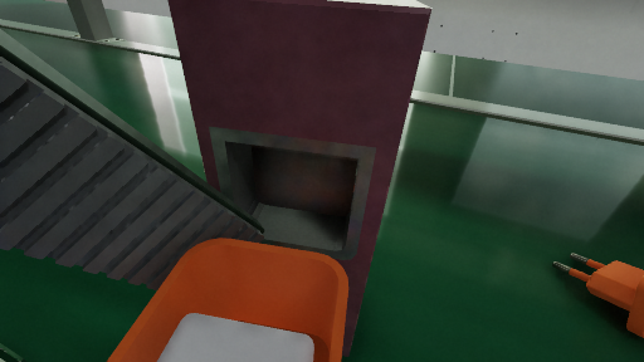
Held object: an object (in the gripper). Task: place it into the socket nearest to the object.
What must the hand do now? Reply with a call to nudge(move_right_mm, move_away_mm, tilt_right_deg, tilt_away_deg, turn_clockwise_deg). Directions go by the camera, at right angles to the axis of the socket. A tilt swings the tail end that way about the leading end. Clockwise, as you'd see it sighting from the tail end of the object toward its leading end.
nudge(-4.4, -10.0, 0, 0, 1)
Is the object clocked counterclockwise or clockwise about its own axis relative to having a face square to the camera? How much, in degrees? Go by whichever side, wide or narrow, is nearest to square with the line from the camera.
counterclockwise, 13.4°
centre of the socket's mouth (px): (290, 202)
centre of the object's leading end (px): (276, 290)
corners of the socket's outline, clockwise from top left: (224, 141), (358, 158), (344, 252), (239, 235)
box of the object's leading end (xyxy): [210, 235, 338, 334]
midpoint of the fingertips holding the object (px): (274, 343)
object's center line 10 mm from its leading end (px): (262, 331)
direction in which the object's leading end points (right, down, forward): [0.16, -0.57, 0.81]
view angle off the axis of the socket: 41.8°
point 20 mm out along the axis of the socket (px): (267, 258)
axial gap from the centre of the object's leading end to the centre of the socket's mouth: 20 mm
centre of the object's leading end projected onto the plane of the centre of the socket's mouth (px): (296, 231)
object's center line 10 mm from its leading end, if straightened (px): (262, 331)
